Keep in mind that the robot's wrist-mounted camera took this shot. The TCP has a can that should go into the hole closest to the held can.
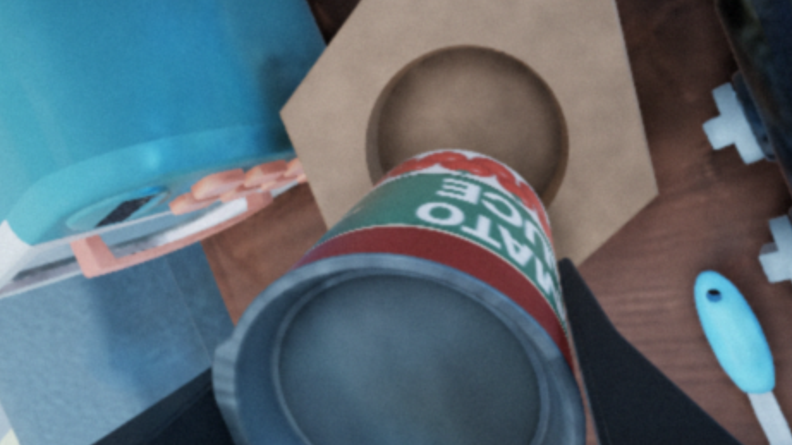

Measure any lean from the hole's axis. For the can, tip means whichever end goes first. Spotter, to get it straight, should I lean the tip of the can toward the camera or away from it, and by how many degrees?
Away from the camera, 3°
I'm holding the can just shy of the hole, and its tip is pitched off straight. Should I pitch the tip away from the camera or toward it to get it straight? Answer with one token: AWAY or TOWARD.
AWAY
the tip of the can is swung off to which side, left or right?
right
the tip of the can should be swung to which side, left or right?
left
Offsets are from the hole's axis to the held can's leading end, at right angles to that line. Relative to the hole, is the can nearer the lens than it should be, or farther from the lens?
Farther
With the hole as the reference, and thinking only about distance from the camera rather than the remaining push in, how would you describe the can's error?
Further from the camera than the target
